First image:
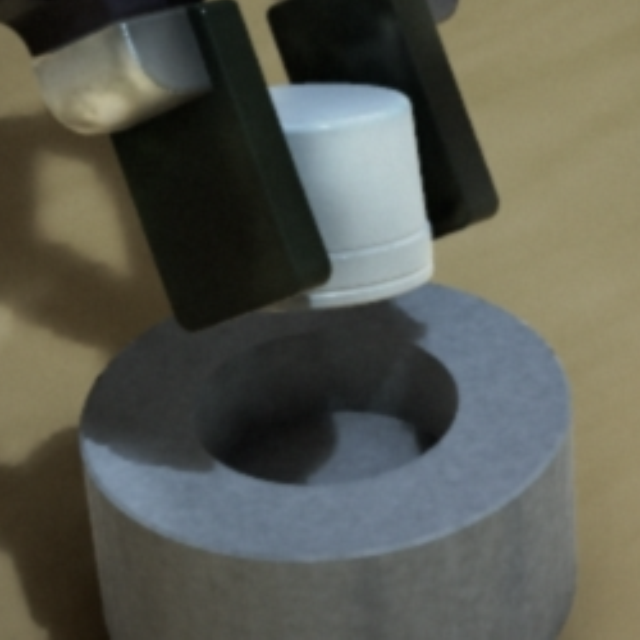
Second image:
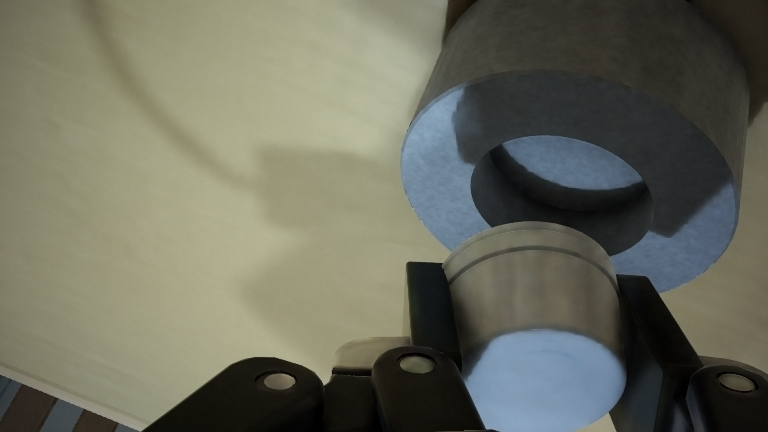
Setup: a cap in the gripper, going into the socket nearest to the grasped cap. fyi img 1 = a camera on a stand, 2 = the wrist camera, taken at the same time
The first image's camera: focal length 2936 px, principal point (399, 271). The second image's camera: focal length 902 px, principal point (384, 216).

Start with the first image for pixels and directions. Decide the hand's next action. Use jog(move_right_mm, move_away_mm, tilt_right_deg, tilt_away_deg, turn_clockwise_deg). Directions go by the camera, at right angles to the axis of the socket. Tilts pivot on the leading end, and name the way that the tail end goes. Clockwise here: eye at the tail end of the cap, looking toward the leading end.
jog(0.9, 2.2, -2, -19, 0)
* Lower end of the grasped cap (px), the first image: (306, 279)
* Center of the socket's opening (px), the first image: (324, 404)
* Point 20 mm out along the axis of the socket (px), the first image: (313, 279)
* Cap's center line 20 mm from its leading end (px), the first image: (297, 128)
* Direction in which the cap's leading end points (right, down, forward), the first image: [0.05, 0.97, 0.24]
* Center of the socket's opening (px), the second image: (559, 202)
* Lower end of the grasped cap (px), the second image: (524, 286)
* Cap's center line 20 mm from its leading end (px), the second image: (535, 372)
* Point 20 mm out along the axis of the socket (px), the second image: (538, 281)
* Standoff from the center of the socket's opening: 21 mm
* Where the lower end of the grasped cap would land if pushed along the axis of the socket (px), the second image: (547, 201)
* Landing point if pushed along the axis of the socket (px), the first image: (318, 414)

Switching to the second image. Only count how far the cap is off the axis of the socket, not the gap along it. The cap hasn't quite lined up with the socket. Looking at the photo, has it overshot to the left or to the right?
It has overshot to the left.
